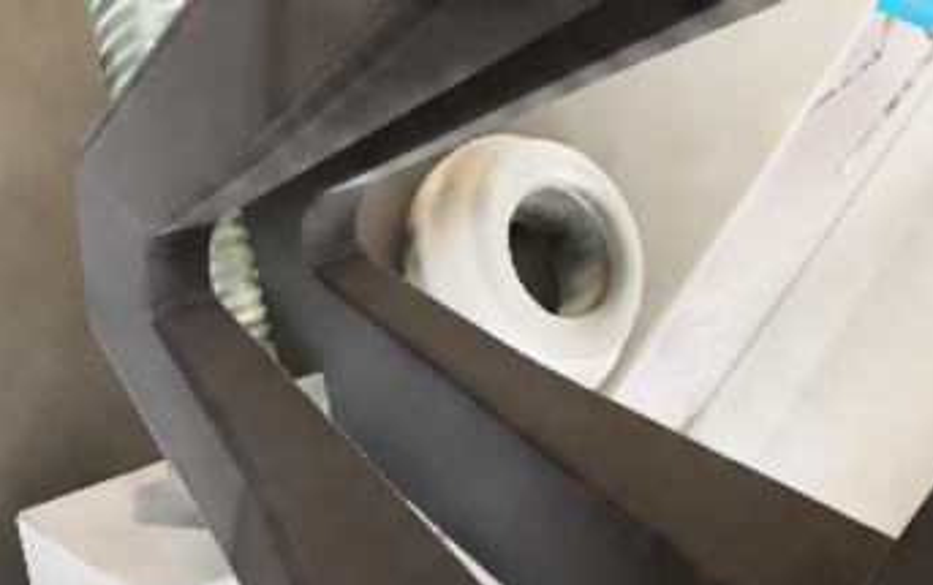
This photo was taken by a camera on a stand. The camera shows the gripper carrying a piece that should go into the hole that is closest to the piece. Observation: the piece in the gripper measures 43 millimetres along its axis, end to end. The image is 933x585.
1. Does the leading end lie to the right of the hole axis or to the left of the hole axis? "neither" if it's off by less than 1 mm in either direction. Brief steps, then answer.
Leading end at [249, 468], hole at [208, 495]
Gap along the axis ≈ 2.8 mm
Pushed straight in, it lands at [250, 497]
Its miss has a component of 41.1 px to the right
Scale that way ≈ 10.89 px/mm
Offset = 41.1 / 10.89 = 3.8 mm
=> right
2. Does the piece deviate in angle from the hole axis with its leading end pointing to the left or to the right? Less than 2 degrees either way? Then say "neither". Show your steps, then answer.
Leading end at [249, 468]
30 mm back along its center line: [164, 103]
If it were straight, that would be at [233, 57]
The difference has a component of 73.7 px to the left
At about 13.92 px/mm, that's 73.7 / 13.92 = 5.3 mm
Its rear end leans asin(5.3 / 30) = 10° that way, so its leading end points to the right
=> right
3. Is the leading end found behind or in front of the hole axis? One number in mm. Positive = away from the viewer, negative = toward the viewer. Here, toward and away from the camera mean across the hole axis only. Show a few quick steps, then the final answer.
Leading end at [249, 468], hole at [208, 495]
Gap along the axis ≈ 2.8 mm
Pushed straight in, it lands at [250, 497]
Its miss has a component of 6.7 px toward the viewer
Scale that way ≈ 3.97 px/mm
Offset = 6.7 / 3.97 = 1.7 mm
=> -1.7
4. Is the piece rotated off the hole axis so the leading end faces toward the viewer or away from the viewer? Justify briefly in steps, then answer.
If it were straight, the piece would be seen about 70° from end-on
It's seen about 83° from end-on
Its rear end leans 83 - 70 = 13° away from the viewer, so its leading end points toward the viewer
=> toward
